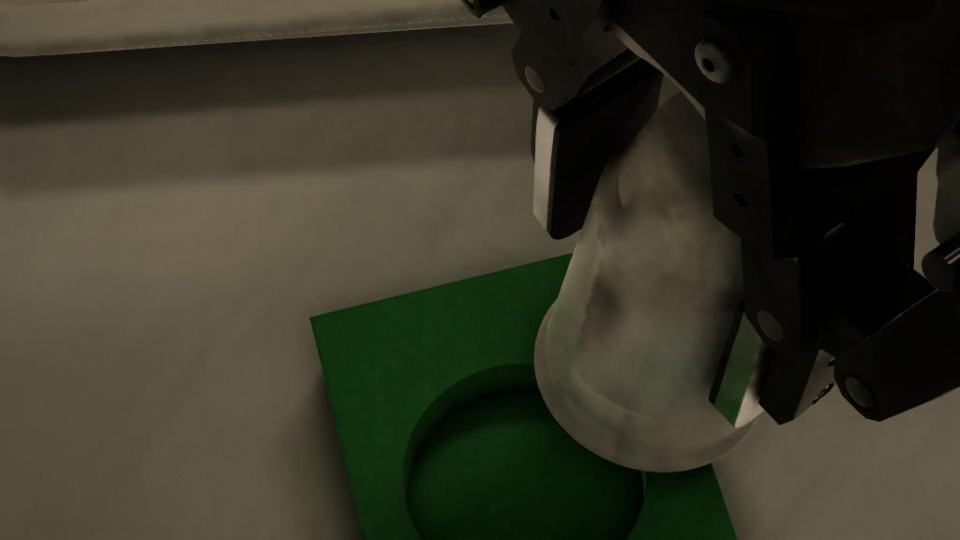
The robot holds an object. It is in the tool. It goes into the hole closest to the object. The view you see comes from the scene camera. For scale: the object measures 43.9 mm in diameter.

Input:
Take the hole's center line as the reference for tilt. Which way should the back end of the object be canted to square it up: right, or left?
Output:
It should be canted left.
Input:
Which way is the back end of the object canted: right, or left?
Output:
It's canted right.
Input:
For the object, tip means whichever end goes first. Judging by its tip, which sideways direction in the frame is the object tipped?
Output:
Left
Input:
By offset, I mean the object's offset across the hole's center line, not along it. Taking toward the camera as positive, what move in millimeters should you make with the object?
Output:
18 mm
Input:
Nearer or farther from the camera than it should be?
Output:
farther
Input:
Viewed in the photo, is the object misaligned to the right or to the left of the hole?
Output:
Right
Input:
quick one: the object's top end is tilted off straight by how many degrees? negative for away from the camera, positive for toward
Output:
-8°
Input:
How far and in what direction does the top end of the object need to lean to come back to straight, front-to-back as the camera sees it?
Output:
8° toward the camera
